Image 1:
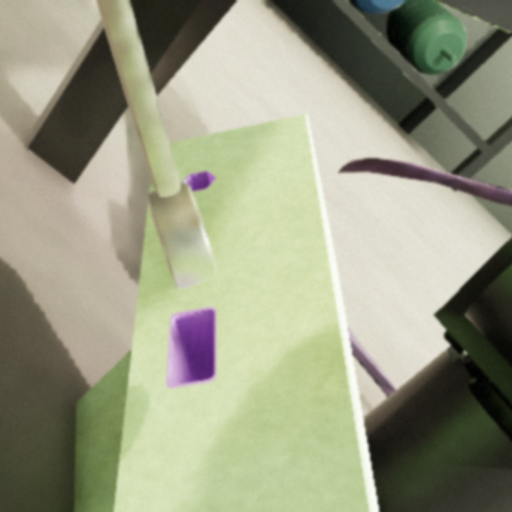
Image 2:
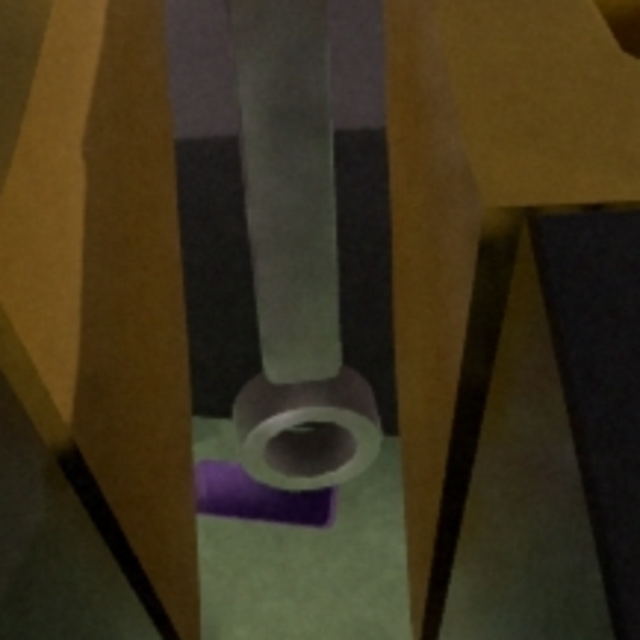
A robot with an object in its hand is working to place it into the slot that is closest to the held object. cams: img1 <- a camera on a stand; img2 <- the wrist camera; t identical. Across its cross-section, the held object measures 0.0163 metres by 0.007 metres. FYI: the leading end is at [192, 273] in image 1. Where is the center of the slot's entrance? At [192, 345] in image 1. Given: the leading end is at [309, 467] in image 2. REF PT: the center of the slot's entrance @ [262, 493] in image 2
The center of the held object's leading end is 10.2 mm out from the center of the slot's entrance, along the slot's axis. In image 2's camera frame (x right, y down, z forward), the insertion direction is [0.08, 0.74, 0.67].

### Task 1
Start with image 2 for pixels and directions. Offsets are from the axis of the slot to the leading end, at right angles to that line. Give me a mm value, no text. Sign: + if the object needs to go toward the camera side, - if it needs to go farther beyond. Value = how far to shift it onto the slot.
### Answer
-3.5

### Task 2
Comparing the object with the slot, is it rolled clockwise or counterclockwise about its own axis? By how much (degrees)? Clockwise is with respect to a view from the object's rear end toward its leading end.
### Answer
Counterclockwise, 14°

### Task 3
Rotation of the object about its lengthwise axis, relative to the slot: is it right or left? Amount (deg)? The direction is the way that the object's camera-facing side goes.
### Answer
Right, 14°

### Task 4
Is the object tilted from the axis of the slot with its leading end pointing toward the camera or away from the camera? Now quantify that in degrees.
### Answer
Away, 1°

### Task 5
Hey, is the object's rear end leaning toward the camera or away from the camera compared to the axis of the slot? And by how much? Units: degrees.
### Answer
Toward, 1°

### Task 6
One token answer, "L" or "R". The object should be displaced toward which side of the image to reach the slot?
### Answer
L

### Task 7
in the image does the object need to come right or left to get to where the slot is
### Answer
left

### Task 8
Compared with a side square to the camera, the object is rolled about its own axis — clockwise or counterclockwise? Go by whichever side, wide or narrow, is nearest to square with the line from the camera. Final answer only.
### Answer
Counterclockwise

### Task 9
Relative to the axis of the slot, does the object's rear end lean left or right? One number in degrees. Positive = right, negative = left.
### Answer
-2
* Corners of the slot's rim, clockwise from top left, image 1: [172, 315], [214, 308], [214, 378], [167, 386]
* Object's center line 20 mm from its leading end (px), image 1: [163, 175]
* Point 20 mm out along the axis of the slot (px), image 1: [160, 253]
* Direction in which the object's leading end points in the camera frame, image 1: [0.22, 0.75, 0.62]
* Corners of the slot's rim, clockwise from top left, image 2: [201, 460], [333, 474], [328, 527], [190, 512]
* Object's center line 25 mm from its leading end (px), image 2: [299, 330]
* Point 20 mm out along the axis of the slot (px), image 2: [257, 392]
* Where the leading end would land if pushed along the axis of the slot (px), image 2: [309, 516]
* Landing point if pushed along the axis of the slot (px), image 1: [207, 318]
